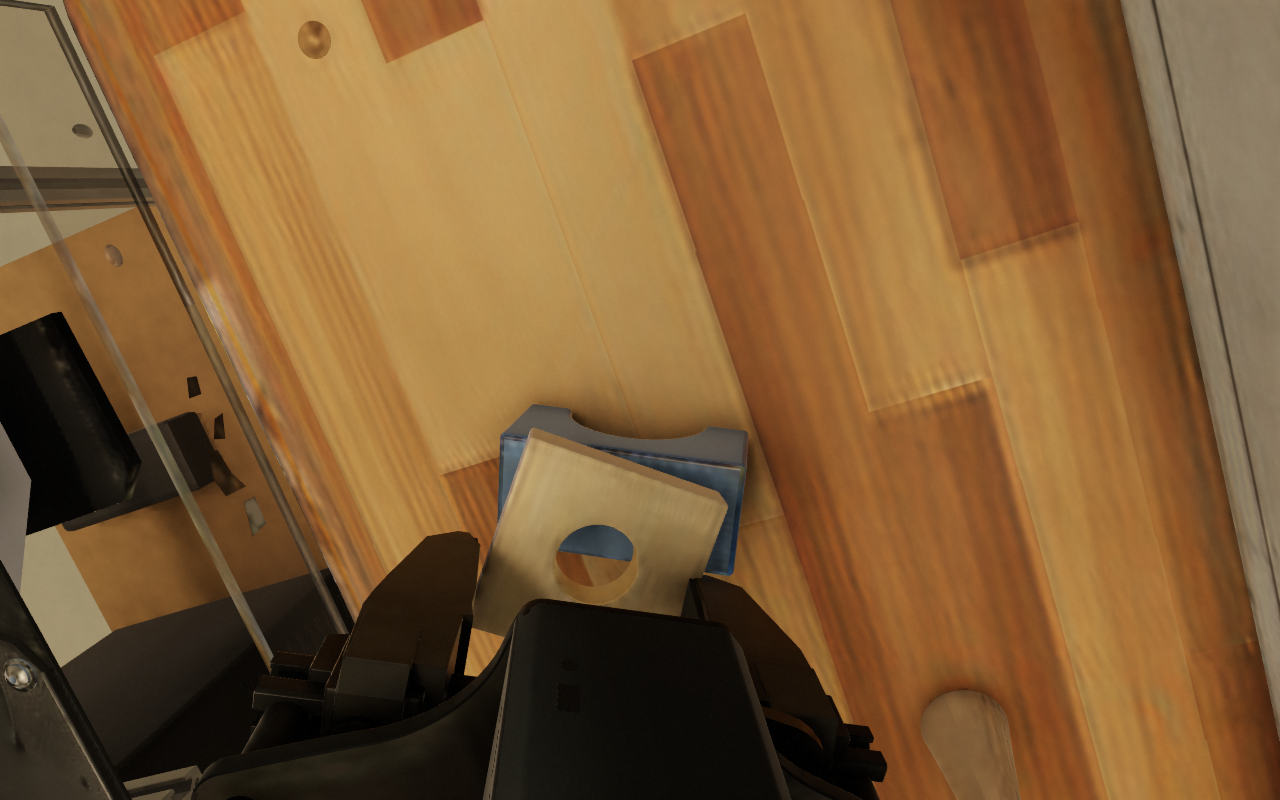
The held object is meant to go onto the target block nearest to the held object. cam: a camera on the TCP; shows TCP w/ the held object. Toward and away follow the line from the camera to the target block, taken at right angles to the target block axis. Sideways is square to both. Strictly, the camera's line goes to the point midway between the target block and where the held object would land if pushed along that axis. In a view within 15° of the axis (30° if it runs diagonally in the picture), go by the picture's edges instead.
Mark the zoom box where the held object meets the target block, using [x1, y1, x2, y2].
[450, 310, 930, 790]
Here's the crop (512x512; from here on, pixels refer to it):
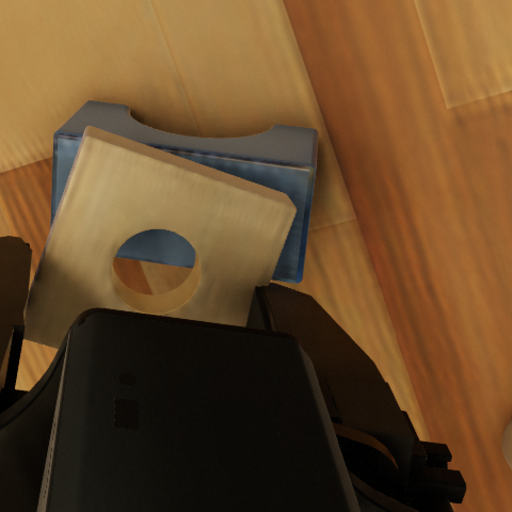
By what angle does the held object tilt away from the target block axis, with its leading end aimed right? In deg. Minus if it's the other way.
-11
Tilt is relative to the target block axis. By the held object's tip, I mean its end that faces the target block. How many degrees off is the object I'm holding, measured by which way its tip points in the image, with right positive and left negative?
-11°
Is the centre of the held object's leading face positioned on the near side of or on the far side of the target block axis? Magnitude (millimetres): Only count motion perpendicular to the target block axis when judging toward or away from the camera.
0 mm
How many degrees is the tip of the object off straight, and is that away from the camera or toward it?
11°, away from the camera
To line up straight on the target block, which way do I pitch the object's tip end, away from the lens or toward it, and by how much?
Toward the lens, 11°
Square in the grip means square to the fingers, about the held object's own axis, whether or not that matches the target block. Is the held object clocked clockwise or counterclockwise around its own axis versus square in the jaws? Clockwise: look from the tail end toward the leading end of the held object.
Clockwise
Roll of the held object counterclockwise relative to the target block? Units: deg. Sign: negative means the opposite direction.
-15
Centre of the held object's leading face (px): [155, 253]
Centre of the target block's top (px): [177, 209]
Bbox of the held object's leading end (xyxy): [19, 123, 290, 374]
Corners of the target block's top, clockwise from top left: [51, 131], [317, 165], [302, 287], [47, 249]
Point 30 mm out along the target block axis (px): [149, 267]
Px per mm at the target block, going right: 4.3
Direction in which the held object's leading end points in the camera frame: [-0.10, -0.16, 0.98]
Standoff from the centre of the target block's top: 23 mm
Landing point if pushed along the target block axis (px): [175, 210]
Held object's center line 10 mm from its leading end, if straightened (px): [145, 275]
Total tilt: 16°
